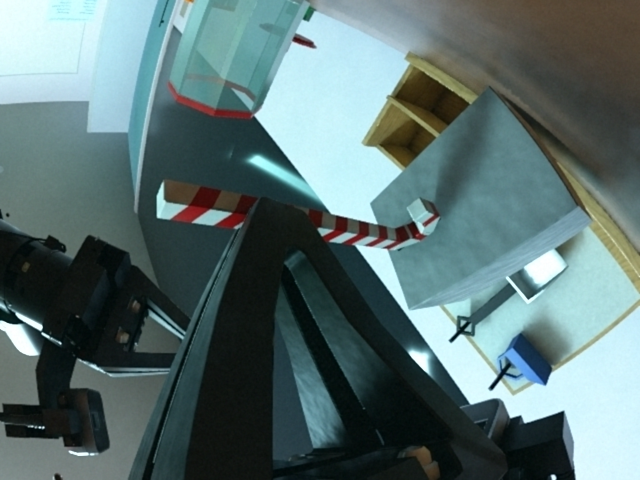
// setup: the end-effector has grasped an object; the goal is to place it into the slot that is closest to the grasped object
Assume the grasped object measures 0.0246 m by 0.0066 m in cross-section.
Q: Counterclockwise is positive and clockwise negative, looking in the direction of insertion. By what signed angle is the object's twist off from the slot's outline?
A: +3°
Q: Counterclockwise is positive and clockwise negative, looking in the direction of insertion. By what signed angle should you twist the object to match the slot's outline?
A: -3°
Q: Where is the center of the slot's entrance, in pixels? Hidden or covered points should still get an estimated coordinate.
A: (414, 227)
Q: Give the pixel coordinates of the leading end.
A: (423, 230)
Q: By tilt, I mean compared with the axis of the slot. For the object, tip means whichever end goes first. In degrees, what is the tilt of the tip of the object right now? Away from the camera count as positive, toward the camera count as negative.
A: +9°
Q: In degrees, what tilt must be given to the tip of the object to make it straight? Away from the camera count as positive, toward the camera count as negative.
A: -9°
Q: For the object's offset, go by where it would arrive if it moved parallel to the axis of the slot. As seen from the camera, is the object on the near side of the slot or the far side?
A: near
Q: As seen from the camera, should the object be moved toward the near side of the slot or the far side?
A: far
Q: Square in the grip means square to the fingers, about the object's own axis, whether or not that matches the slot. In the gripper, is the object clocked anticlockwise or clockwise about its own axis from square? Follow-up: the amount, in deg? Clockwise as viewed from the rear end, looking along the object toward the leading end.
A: 2° anticlockwise
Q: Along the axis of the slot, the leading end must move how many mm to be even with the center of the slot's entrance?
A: 5.7 mm
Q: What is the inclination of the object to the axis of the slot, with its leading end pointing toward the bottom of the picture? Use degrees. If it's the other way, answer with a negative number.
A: 4
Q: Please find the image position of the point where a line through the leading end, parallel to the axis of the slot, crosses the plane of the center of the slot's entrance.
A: (431, 231)
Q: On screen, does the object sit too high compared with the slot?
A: No
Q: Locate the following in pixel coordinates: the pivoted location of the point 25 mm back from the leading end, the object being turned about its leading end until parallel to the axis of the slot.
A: (380, 224)
